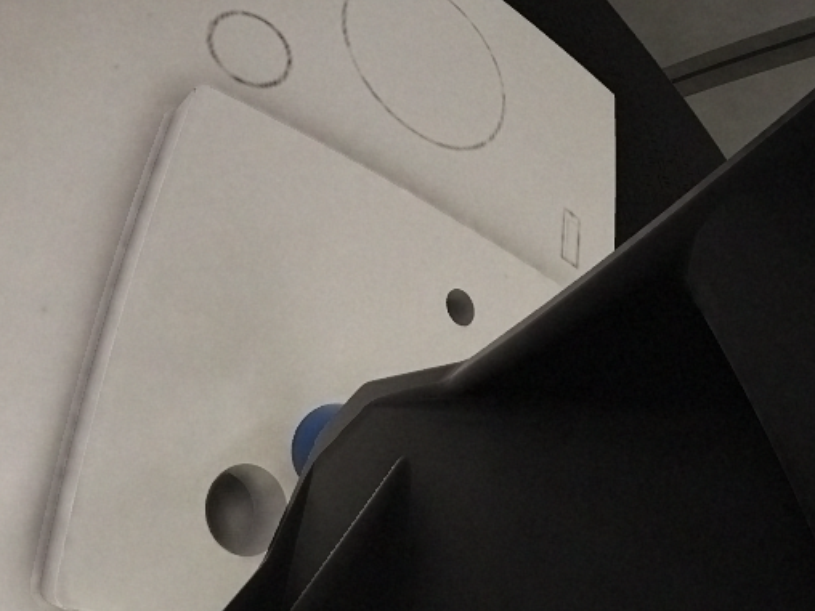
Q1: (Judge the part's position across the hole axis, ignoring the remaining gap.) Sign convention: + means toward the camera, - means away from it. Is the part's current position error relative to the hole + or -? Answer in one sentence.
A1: The error is -.
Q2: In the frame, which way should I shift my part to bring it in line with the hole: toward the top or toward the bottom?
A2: bottom
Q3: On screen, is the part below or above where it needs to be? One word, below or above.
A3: above
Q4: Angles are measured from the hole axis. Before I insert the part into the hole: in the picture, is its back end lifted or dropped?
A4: Dropped
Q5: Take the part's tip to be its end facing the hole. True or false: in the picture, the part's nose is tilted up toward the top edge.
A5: True
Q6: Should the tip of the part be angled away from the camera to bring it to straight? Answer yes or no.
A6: no
